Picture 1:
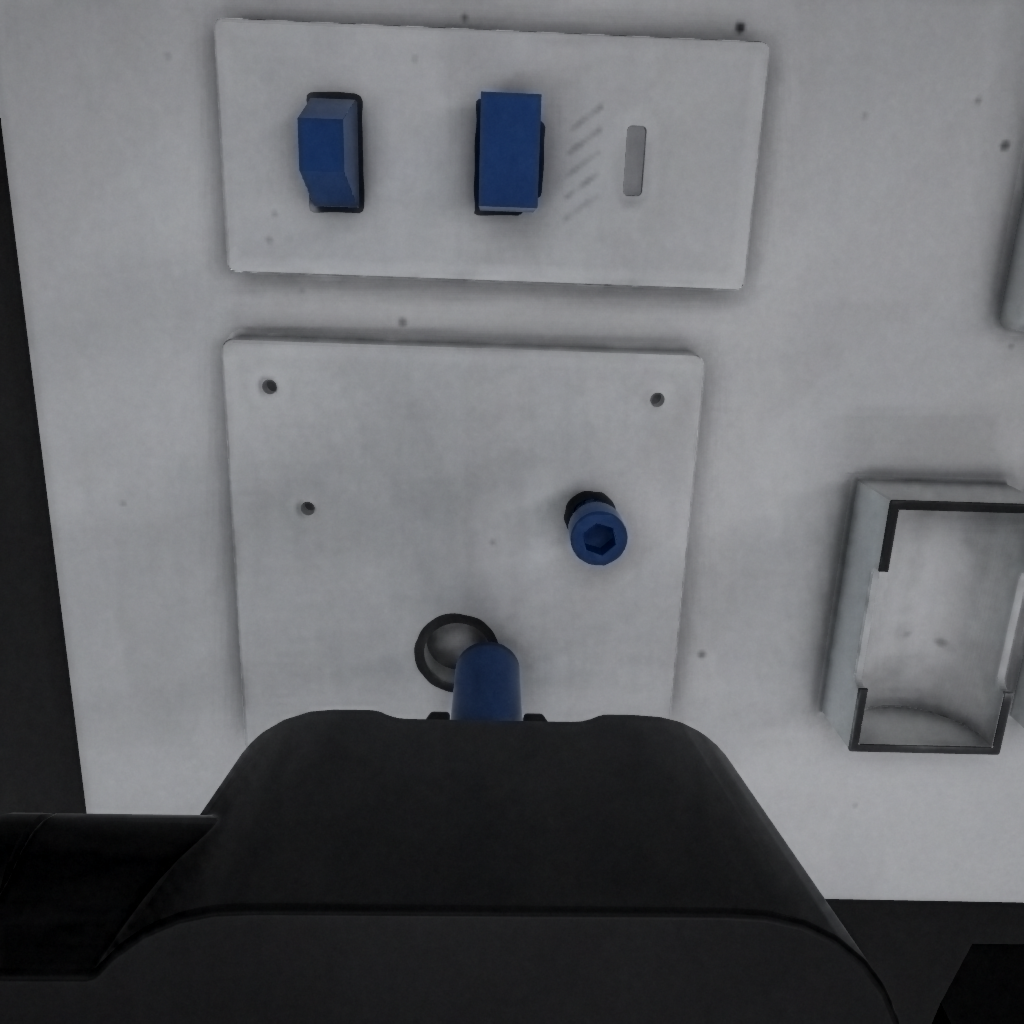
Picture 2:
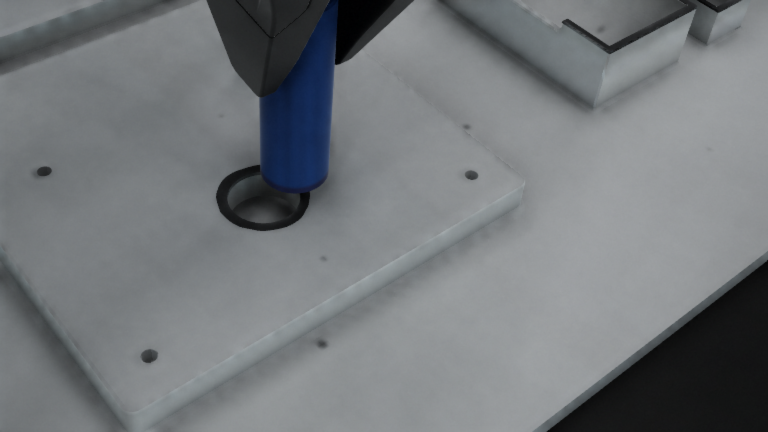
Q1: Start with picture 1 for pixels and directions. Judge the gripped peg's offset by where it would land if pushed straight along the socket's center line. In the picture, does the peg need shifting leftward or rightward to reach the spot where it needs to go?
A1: It needs shifting leftward.
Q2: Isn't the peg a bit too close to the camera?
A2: No
